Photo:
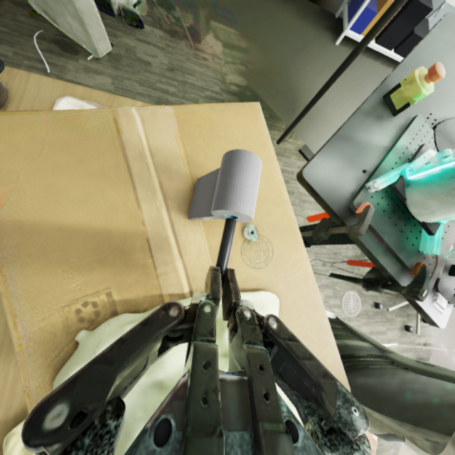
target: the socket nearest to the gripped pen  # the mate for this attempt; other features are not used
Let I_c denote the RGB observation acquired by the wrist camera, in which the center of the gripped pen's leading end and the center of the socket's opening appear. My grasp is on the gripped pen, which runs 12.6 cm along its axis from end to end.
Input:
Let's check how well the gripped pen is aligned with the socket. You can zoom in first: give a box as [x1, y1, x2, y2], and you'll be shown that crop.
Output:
[180, 190, 280, 290]
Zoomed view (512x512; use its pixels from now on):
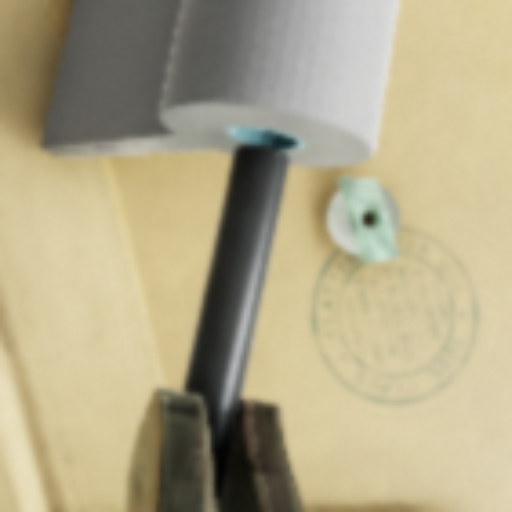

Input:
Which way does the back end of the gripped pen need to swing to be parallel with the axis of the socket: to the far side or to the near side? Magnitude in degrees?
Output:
4.1 degrees to the near side

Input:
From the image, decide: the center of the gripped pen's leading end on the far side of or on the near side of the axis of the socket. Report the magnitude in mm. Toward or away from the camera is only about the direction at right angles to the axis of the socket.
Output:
Hard to tell from this view: probably between 5.0 mm to the near side and 7.0 mm to the far side. I'd look again from closer, or from another side.

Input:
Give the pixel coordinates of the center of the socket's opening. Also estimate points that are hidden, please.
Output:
(265, 138)

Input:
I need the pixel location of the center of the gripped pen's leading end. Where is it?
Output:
(264, 147)

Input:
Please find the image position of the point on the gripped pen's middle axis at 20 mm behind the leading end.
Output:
(242, 253)

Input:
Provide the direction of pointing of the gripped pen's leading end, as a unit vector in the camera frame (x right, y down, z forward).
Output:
[0.20, -0.97, 0.10]

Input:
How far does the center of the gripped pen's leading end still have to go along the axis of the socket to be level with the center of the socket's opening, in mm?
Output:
1.3 mm

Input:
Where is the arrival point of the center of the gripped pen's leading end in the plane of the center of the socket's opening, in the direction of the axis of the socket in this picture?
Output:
(265, 140)

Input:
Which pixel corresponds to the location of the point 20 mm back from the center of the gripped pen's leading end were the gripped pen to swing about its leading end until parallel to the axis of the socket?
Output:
(244, 253)

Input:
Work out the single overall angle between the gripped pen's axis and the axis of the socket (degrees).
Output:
4.3
